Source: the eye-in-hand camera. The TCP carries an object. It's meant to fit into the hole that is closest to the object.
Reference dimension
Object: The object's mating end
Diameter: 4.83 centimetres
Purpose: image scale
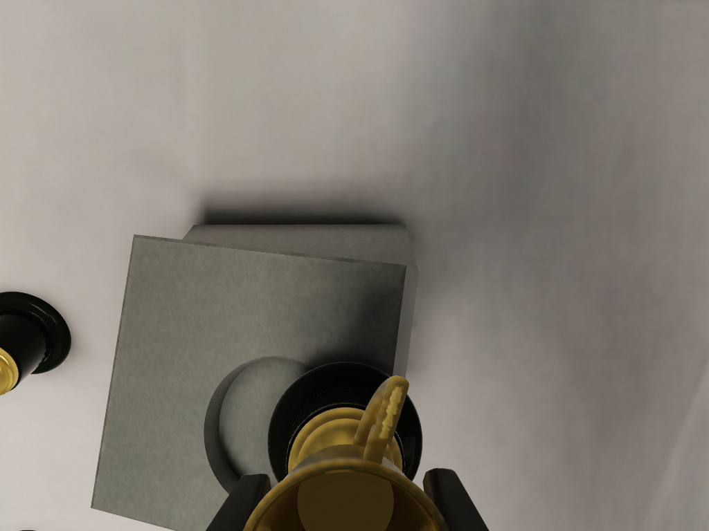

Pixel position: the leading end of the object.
[345, 440]
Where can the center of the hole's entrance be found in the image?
[273, 434]
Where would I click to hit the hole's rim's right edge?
[349, 438]
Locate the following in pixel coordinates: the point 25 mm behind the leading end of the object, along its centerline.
[345, 459]
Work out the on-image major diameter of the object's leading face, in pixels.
159
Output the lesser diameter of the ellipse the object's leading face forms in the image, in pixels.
154
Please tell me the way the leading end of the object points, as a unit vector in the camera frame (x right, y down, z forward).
[-0.02, 0.12, 0.99]
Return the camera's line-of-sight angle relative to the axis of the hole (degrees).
25
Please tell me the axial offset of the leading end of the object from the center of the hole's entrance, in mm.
7.0
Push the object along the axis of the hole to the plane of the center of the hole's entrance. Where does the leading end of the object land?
[350, 435]
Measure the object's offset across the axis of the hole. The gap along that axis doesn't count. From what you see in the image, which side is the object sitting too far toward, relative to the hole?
The right
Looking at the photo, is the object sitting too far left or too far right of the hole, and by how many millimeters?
Too far right, 26.8 mm
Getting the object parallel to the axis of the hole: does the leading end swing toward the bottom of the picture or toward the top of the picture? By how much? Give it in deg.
1° up
